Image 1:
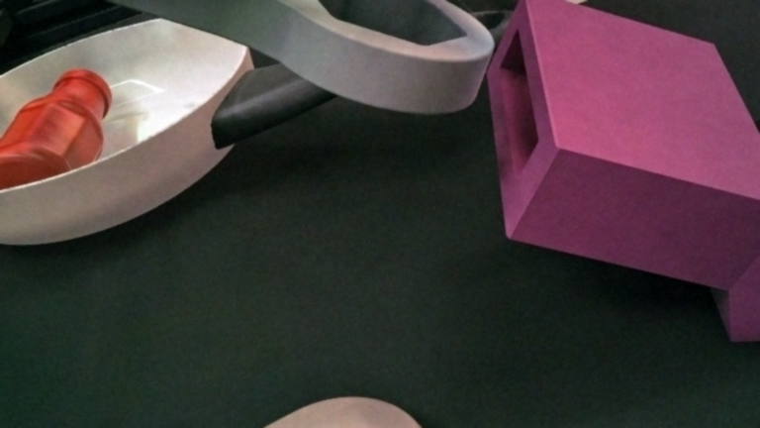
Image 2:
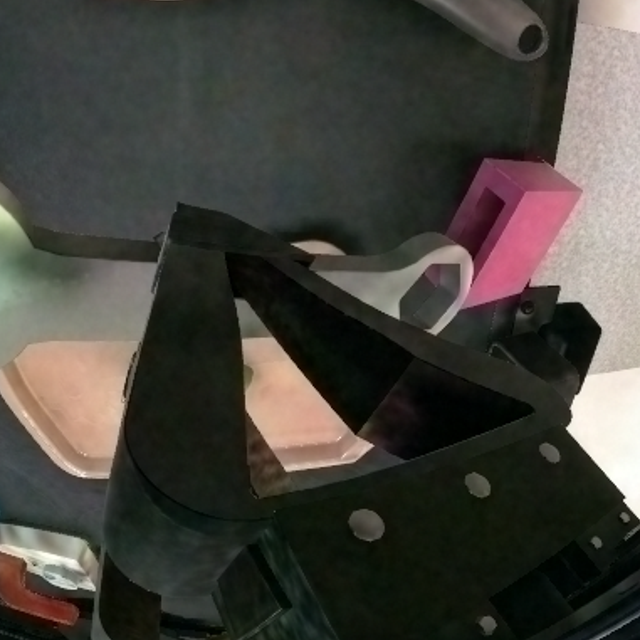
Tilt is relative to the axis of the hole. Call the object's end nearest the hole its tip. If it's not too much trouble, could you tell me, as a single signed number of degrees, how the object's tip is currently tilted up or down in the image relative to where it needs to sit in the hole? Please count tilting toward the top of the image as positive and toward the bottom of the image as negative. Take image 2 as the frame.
-6°
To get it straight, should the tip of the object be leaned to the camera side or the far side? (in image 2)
Lean it 4° to the camera side.
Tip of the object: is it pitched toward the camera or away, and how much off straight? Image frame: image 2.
Away, 4°
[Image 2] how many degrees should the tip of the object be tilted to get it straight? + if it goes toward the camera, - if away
+4°
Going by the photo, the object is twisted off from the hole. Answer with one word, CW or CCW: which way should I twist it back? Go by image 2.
CW
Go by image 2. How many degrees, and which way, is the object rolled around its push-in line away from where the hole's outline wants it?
11° counterclockwise.
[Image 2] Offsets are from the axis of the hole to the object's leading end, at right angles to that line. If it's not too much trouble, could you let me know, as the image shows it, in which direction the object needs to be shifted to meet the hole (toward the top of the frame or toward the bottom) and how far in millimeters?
Toward the top of the frame, 17 mm
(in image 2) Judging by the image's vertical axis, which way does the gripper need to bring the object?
Up
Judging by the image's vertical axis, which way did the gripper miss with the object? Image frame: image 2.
Down
